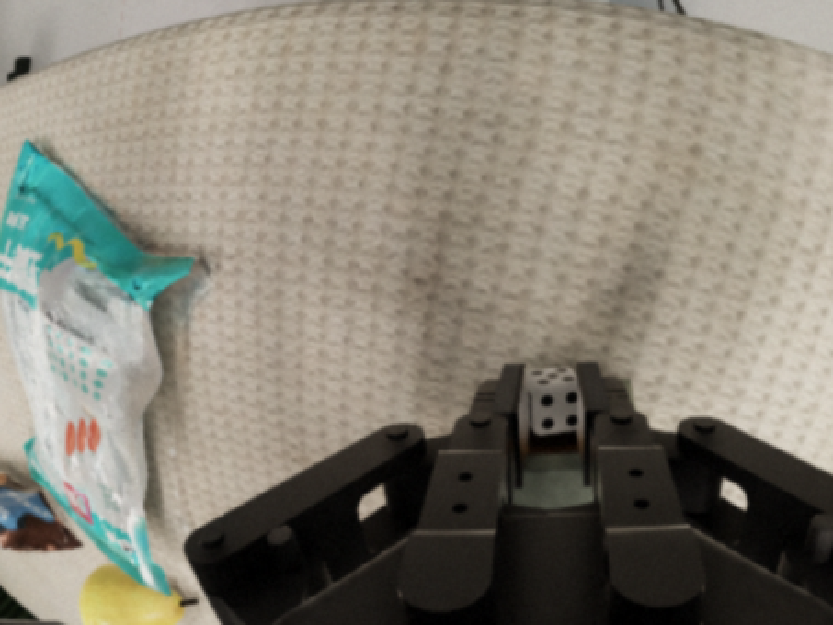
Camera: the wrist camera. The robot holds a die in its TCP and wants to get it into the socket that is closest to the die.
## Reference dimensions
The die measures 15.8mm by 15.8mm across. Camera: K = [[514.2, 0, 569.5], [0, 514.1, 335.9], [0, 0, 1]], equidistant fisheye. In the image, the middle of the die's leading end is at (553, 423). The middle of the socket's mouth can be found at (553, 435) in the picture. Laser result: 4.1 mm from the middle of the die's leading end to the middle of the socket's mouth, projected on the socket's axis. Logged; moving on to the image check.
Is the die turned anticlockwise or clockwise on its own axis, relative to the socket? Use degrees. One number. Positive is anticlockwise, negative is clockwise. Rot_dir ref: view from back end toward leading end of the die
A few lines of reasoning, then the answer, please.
Across its leading end, its midline runs from (529, 426) to (577, 419)
Matched to the socket, that would run from (529, 422) to (578, 423)
So it's rolled about 18° anticlockwise
=> +18
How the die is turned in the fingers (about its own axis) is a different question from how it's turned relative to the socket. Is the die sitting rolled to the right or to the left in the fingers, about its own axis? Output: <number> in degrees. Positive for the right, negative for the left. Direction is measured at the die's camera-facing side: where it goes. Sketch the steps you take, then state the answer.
Across its leading end, its midline runs from (529, 426) to (577, 419)
Square in the fingers, that would run from (529, 423) to (578, 422)
So it's rolled about 14° to the right
=> +14
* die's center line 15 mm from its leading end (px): (552, 378)
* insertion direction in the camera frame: [0.08, 0.95, 0.30]
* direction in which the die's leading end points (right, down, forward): [0.01, 0.95, 0.30]
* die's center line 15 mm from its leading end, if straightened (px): (549, 378)
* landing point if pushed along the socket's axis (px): (555, 434)
